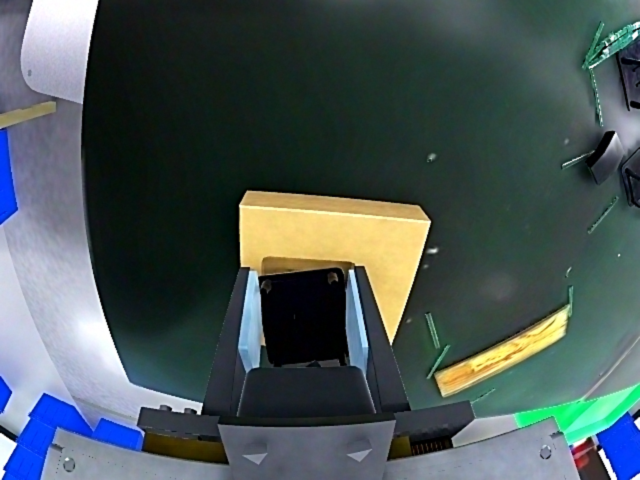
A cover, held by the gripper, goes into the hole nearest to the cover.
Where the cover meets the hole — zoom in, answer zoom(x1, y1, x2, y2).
zoom(230, 220, 390, 380)
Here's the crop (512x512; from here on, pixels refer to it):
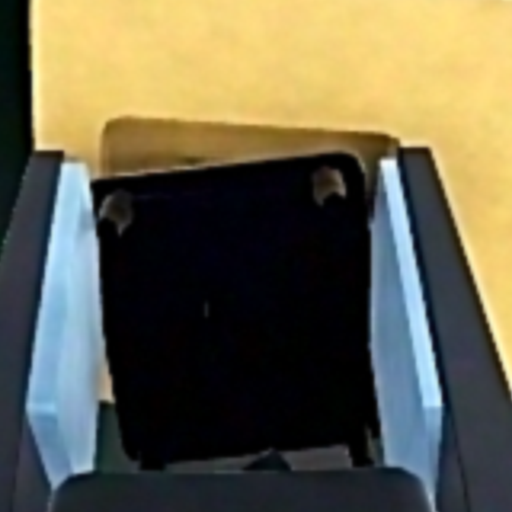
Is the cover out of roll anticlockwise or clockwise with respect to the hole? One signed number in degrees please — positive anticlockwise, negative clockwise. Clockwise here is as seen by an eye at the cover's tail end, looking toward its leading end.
11
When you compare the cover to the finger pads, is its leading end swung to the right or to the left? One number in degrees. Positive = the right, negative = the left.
1
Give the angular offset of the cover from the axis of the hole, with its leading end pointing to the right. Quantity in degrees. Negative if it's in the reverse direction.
0
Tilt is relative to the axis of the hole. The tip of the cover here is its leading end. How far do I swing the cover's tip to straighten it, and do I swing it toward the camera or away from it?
25°, toward the camera
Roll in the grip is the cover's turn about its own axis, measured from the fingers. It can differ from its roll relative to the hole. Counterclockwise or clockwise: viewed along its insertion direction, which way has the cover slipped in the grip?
It has slipped counterclockwise in the grip.
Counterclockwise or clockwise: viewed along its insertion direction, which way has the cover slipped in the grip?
It has slipped counterclockwise in the grip.
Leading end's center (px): [238, 311]
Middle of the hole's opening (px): [242, 255]
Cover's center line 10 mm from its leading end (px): [238, 335]
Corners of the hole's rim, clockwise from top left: [100, 112], [407, 134], [359, 368], [103, 352]
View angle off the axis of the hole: 40°
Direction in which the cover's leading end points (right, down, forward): [-0.04, -0.07, 1.00]
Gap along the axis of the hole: 1.1 cm
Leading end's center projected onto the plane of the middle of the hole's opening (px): [239, 264]
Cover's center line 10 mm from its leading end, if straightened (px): [237, 361]
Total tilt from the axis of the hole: 25°
